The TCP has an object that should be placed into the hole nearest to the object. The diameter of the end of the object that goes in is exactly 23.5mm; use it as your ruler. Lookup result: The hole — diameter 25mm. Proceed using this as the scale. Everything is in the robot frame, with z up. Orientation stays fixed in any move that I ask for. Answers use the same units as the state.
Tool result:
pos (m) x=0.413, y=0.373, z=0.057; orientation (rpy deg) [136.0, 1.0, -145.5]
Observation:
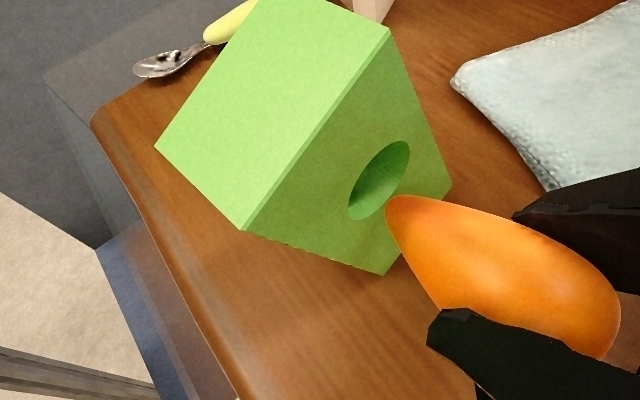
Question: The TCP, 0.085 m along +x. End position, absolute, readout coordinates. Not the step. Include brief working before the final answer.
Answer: Now at x=0.413, y=0.373, z=0.057
Move by x=0.085, y=0.000, z=0.000
x: 0.413 + 0.085 = 0.498
y: 0.373 + 0.000 = 0.373
z: 0.057 + 0.000 = 0.057
Answer: x=0.498, y=0.373, z=0.057
